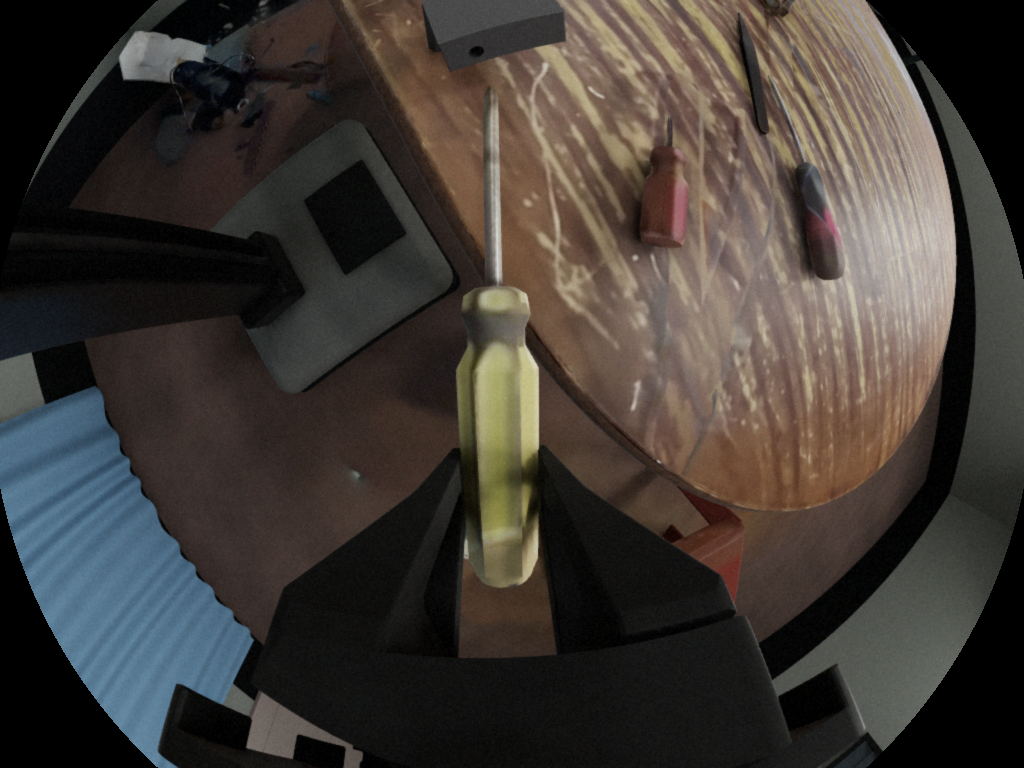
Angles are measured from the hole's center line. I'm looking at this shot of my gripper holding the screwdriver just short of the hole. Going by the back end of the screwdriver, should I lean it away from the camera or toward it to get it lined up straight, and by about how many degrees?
Toward the camera, 8°

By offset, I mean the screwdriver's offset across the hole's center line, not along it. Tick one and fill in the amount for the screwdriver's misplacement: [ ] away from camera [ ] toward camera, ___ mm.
Toward camera, 2.3 mm

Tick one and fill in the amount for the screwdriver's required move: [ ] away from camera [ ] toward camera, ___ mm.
Away from camera, 2.3 mm

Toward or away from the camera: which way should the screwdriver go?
Away from the camera

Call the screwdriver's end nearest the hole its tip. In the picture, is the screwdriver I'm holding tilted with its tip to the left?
No

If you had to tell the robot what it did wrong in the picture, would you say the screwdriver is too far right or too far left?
I'd say it's too far left.

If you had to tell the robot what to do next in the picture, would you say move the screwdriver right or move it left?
I'd say move it right.
